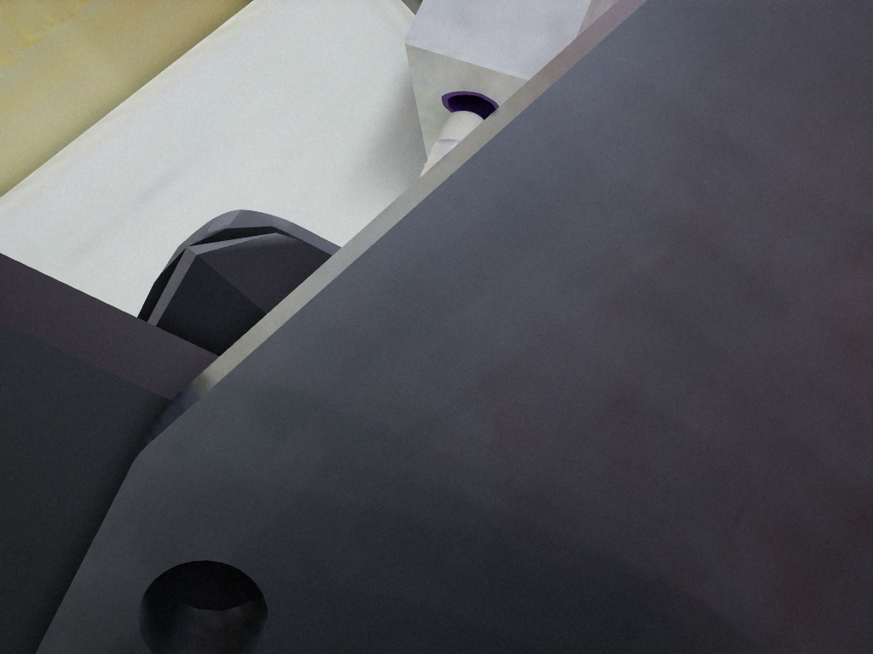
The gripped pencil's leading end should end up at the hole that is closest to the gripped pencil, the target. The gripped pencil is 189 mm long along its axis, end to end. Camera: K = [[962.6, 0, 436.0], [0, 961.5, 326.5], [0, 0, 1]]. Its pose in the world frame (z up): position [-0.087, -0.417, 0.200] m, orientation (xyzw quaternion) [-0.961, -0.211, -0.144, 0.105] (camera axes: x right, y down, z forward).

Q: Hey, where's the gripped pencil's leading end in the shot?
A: x=470, y=120
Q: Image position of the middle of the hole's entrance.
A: x=474, y=110
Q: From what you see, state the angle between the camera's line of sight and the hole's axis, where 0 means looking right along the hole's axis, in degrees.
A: 62.2
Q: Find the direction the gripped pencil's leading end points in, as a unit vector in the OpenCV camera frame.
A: [0.37, -0.88, 0.29]
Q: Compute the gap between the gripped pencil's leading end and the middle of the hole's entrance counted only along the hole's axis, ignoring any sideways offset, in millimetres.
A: 1
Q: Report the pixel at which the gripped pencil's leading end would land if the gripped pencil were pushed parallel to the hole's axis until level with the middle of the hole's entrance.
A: x=471, y=117
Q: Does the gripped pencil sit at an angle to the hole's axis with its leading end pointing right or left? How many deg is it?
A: 0.1° right
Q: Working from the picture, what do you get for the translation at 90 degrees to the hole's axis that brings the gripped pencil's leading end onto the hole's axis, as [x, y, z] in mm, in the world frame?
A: [-0.5, 0.0, 2.6]
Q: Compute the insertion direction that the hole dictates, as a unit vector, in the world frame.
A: [0.00, 1.00, 0.00]
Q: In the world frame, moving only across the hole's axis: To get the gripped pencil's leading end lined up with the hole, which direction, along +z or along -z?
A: +z
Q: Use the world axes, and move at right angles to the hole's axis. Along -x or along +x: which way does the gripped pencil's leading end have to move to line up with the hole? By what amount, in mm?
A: 0 mm
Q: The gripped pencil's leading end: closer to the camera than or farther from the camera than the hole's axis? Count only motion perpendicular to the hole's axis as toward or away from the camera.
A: farther
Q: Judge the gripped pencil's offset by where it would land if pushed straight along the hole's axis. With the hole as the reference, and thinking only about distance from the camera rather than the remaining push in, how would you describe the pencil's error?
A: Further from the camera than the target
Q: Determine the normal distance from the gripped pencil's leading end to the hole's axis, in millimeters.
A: 3
